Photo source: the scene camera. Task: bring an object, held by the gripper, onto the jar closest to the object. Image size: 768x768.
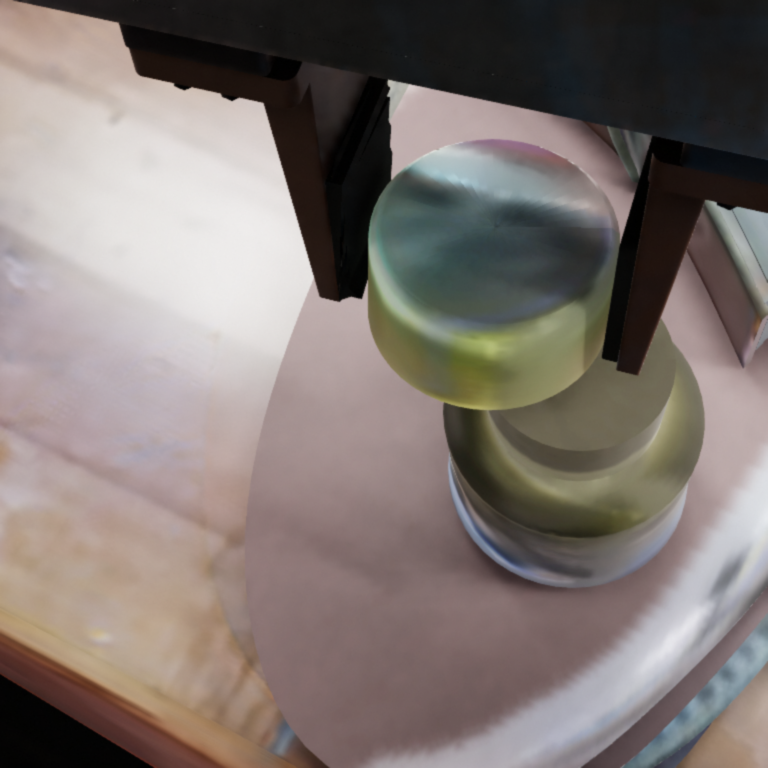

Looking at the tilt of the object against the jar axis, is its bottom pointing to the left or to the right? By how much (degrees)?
3° left
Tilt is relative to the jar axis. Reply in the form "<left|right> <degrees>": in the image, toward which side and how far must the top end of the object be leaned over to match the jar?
left 3
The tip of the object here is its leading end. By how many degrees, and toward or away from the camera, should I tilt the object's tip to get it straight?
14 degrees, away from the camera.
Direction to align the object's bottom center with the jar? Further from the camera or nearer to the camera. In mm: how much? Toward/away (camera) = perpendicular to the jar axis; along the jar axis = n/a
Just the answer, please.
7.2 mm nearer
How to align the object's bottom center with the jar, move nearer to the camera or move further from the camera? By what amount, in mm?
7.2 mm nearer
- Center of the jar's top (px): [577, 359]
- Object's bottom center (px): [488, 305]
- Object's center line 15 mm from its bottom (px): [491, 255]
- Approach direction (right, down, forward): [0.10, 0.36, 0.93]
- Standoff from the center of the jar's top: 9.7 mm
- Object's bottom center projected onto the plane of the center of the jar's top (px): [489, 325]
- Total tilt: 14°
